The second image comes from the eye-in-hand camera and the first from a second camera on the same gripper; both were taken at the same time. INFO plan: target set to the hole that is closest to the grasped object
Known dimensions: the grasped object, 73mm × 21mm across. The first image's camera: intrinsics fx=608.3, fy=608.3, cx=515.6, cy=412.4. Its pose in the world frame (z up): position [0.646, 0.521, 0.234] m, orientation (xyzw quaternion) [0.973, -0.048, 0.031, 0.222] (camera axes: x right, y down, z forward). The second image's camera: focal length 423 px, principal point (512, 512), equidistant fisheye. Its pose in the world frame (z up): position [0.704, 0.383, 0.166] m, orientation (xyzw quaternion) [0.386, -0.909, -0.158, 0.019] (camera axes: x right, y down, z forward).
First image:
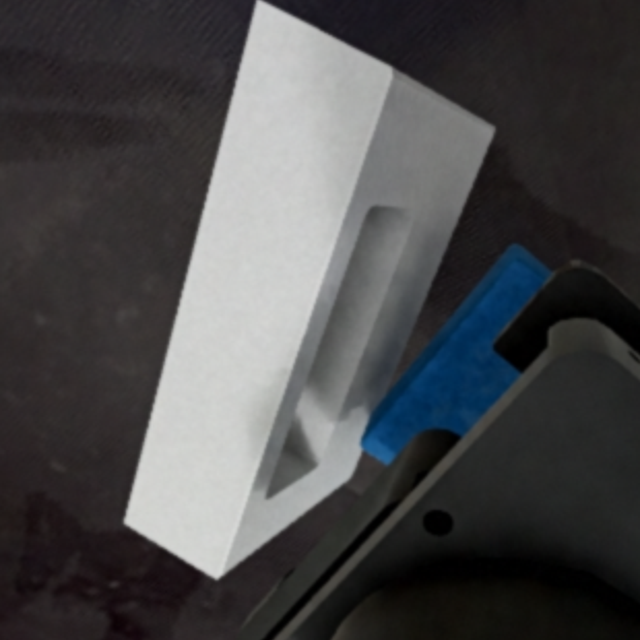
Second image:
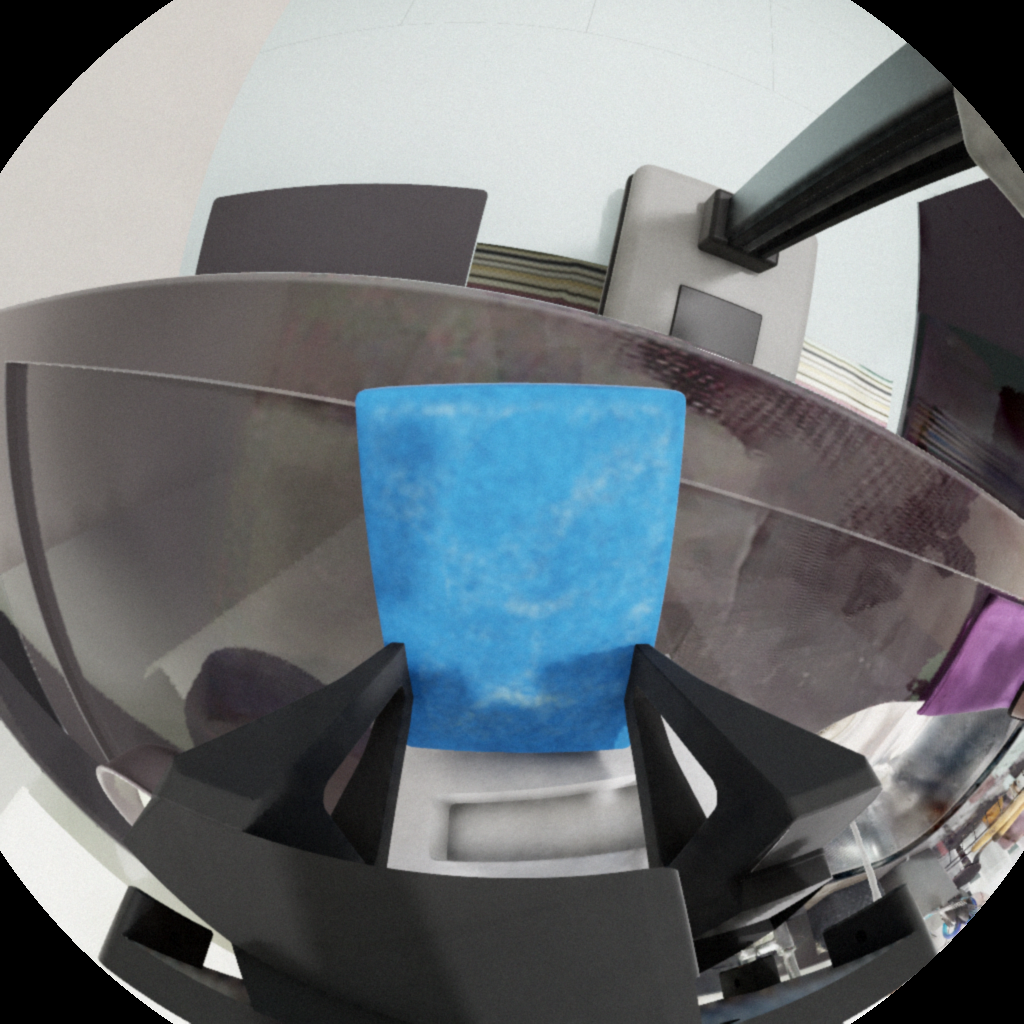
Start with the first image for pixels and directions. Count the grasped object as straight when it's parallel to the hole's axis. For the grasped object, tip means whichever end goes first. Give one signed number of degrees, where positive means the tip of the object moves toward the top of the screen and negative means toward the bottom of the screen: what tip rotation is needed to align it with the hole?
-7

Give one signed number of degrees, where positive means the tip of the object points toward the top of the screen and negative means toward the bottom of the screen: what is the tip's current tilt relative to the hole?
7

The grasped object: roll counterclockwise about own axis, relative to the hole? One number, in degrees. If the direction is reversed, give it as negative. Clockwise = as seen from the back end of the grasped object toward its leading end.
1

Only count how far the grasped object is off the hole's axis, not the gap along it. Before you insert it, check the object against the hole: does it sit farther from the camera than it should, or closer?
Farther

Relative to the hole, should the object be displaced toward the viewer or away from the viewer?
Toward the viewer

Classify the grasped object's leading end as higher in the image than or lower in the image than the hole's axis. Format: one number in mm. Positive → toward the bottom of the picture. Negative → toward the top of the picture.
-15.1

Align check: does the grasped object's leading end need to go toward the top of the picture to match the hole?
No

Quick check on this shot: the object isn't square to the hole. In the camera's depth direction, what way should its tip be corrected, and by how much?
Away from the camera, 24°

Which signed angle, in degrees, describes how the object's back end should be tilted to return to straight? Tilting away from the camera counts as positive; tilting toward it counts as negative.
-24°
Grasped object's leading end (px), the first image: (433, 345)
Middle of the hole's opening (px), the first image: (339, 358)
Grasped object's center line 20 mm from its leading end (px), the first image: (487, 385)
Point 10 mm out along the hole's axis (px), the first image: (374, 377)
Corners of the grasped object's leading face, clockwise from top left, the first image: (513, 239), (515, 256), (355, 446), (368, 414)
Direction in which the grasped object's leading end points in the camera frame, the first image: [-0.76, -0.56, -0.32]
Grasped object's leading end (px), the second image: (518, 732)
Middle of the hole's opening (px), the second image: (541, 823)
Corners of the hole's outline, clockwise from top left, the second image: (433, 793), (656, 769), (668, 842), (428, 860)
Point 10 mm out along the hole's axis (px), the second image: (534, 818)
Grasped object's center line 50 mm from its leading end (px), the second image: (519, 607)
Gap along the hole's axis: 11.8 mm
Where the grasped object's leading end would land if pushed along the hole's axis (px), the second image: (526, 743)
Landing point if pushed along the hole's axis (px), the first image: (398, 325)

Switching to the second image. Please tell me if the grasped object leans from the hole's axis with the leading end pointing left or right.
Left

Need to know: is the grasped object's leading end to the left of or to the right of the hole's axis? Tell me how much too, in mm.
Left, 4.3 mm

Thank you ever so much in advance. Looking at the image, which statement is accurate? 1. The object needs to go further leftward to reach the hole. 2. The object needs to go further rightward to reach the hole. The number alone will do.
2
